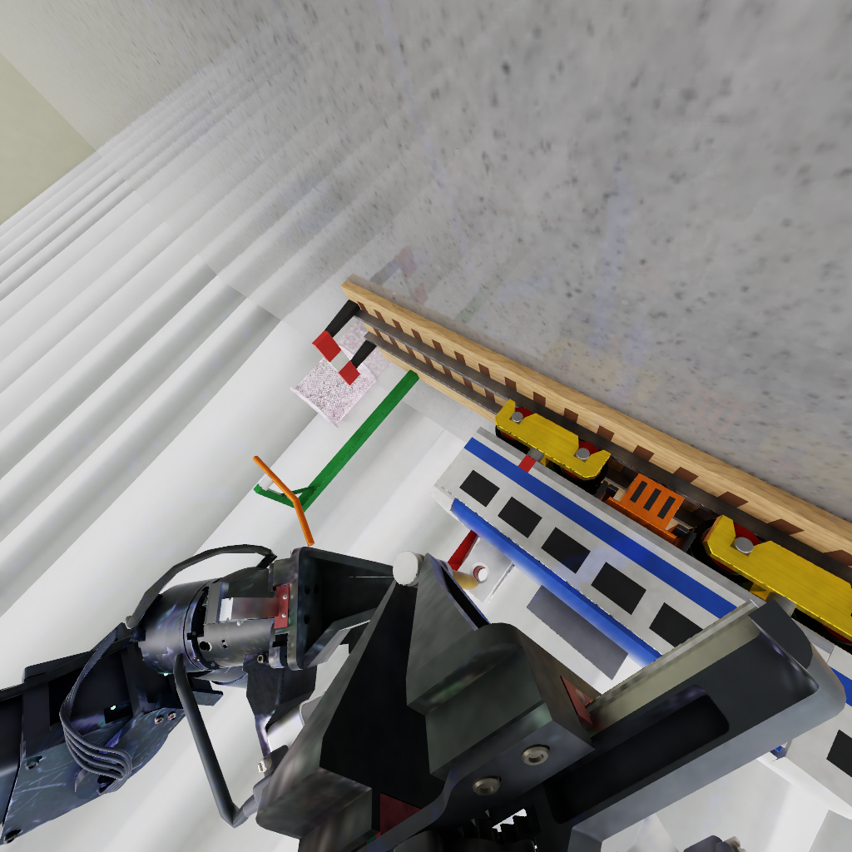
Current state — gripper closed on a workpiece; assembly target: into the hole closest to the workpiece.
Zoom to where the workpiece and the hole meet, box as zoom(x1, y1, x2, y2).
zoom(420, 530, 520, 630)
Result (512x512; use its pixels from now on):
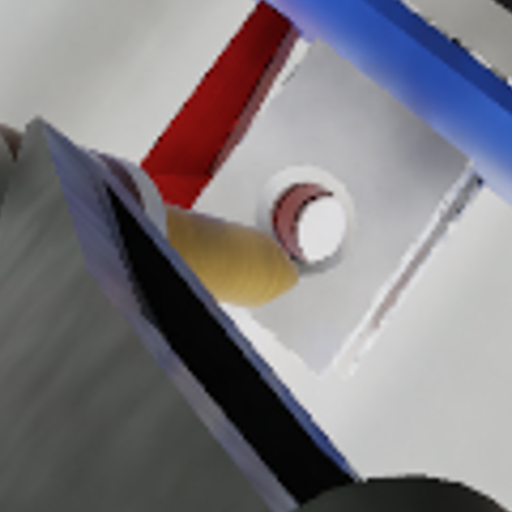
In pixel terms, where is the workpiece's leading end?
[285, 275]
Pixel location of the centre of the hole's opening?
[304, 220]
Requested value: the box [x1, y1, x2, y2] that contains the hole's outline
[260, 174, 349, 269]
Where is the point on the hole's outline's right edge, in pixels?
[349, 219]
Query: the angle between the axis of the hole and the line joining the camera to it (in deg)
8°
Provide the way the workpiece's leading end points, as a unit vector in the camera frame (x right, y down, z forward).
[0.58, 0.42, 0.70]
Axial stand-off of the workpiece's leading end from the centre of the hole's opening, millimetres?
Can't tell exactly when looking along the axis: probably 6 to 29 mm. A side view would settle it.
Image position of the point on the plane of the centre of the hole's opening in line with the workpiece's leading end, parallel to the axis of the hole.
[296, 280]
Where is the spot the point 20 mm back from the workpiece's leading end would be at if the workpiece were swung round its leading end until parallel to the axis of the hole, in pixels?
[258, 262]
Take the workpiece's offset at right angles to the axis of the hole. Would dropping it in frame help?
No
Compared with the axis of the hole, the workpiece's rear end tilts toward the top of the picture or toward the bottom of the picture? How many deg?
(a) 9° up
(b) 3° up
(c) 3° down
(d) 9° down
b
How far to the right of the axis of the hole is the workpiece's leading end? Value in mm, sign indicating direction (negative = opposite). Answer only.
-1.4
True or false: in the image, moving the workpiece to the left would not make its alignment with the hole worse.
False
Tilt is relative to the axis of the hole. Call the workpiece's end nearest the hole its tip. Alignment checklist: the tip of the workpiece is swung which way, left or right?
right
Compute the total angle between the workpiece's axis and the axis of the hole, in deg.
21°
